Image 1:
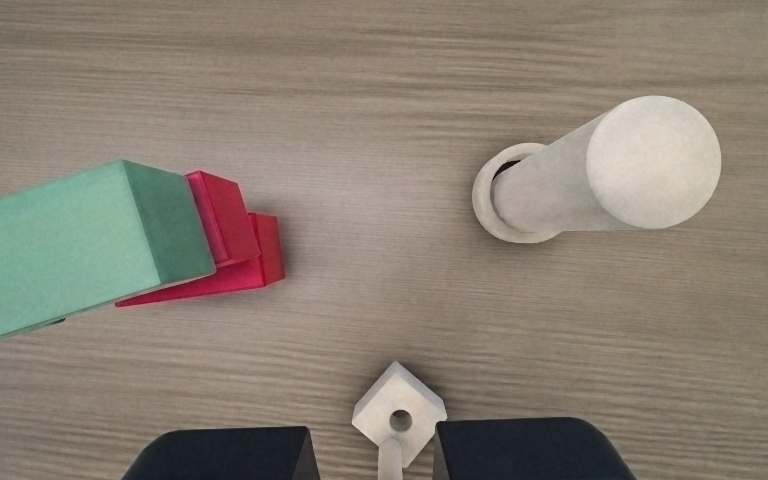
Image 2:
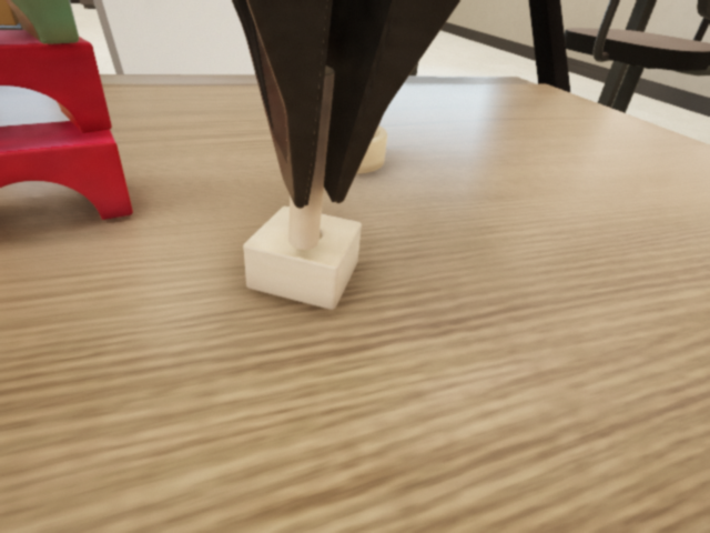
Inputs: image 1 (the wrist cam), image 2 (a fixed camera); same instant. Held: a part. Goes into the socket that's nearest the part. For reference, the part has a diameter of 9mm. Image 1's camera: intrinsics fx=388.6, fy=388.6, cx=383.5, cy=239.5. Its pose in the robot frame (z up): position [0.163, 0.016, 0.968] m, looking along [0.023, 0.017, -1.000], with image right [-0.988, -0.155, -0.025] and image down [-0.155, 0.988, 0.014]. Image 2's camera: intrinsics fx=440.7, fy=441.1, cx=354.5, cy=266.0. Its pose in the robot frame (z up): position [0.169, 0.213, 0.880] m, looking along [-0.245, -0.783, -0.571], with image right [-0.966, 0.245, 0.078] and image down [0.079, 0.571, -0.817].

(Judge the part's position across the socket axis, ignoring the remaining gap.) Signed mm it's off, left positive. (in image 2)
1.4 mm
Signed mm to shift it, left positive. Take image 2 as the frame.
-1.4 mm
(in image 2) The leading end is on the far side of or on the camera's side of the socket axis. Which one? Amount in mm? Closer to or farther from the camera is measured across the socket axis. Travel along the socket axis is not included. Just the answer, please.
camera's side, 10.4 mm
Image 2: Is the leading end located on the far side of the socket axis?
no
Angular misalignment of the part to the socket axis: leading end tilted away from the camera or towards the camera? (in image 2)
away
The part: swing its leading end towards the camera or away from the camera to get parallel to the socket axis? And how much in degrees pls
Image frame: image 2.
towards, 5 degrees
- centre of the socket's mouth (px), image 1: x=400, y=421
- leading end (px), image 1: x=389, y=448
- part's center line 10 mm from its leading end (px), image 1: x=390, y=464
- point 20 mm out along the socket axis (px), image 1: x=401, y=447
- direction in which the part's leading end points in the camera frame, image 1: [0.01, -0.10, 0.99]
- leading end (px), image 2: x=303, y=241
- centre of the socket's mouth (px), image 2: x=308, y=232
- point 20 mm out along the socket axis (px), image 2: x=309, y=174
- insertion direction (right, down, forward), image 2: [-0.08, 0.82, 0.57]
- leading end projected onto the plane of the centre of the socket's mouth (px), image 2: x=303, y=250
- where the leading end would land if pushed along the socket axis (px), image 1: x=389, y=443
